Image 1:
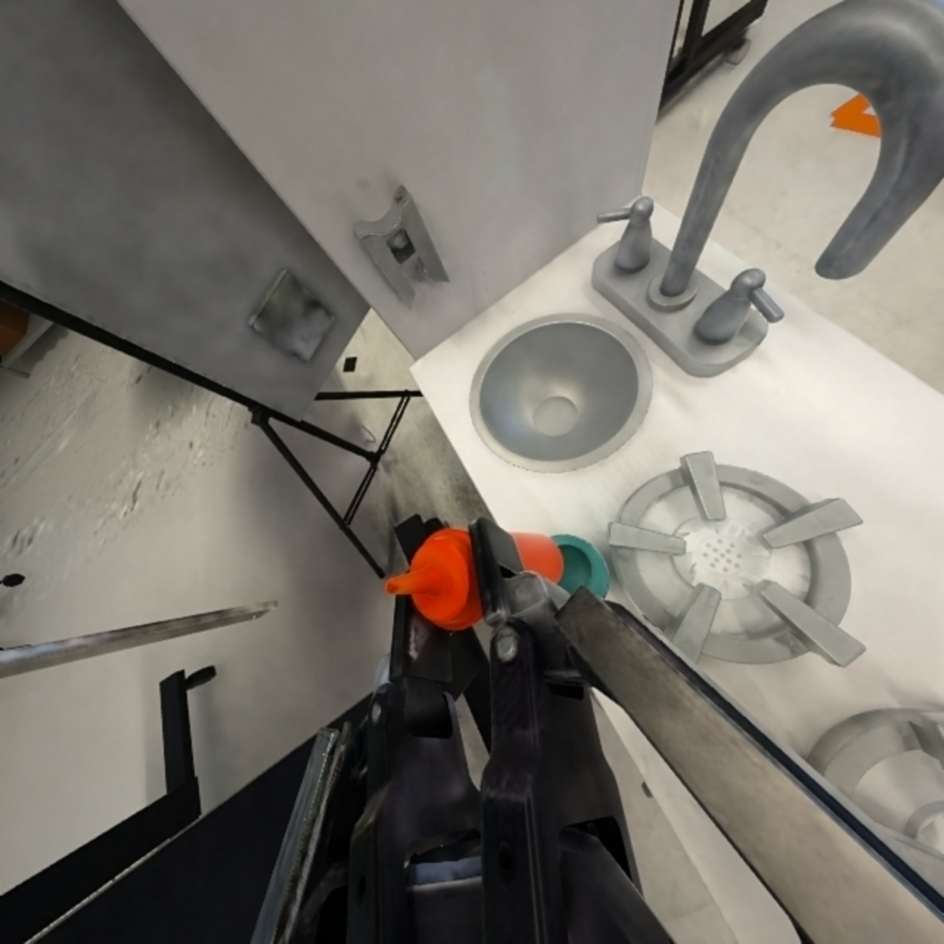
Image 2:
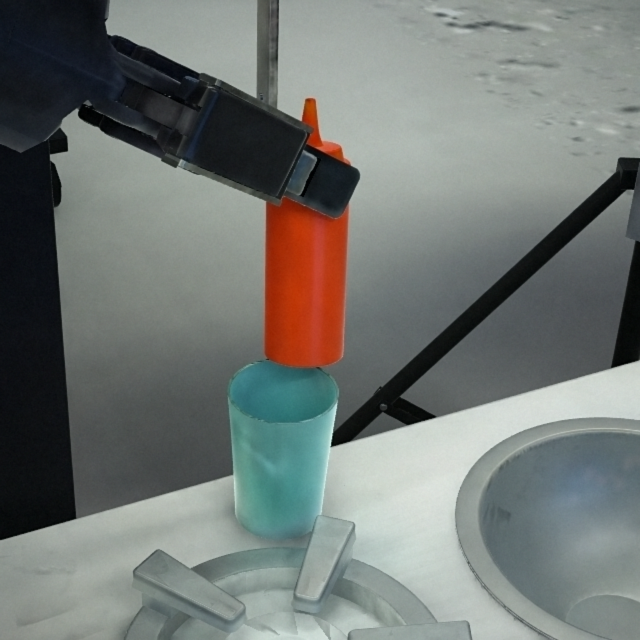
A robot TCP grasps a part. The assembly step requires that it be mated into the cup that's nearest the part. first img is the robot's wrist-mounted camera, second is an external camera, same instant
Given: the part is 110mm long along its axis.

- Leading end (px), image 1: (535, 561)
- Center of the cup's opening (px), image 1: (566, 574)
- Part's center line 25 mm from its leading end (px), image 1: (517, 564)
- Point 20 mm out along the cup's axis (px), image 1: (565, 577)
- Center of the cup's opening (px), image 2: (283, 390)
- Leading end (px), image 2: (303, 354)
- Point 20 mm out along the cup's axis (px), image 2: (284, 351)
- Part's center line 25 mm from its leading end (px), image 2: (305, 299)
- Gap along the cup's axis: 7.0 mm
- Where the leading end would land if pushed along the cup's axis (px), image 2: (303, 368)
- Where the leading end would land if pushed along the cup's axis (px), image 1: (536, 561)
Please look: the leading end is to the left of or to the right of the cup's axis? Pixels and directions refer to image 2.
Right
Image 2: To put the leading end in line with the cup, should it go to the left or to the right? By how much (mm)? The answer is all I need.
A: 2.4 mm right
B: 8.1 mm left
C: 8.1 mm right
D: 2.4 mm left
B
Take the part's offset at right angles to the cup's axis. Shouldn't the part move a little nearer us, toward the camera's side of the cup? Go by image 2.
Yes
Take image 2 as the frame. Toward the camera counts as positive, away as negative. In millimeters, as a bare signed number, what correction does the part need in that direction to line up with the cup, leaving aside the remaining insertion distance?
16.7
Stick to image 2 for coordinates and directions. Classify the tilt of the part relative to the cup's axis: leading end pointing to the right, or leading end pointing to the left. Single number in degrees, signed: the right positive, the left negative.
1
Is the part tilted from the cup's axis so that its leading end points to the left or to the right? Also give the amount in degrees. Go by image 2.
1 deg right
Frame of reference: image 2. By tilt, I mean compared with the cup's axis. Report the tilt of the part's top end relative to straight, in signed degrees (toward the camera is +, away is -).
-15°
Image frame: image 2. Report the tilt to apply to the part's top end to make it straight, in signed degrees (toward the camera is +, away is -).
+15°
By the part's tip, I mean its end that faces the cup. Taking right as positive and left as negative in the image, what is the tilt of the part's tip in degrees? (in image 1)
15°
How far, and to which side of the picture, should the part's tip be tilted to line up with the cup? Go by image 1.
15° to the left
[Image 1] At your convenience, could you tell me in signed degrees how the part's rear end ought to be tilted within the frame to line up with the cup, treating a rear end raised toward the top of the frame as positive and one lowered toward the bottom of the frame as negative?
+2°
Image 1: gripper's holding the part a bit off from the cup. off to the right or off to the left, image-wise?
to the left
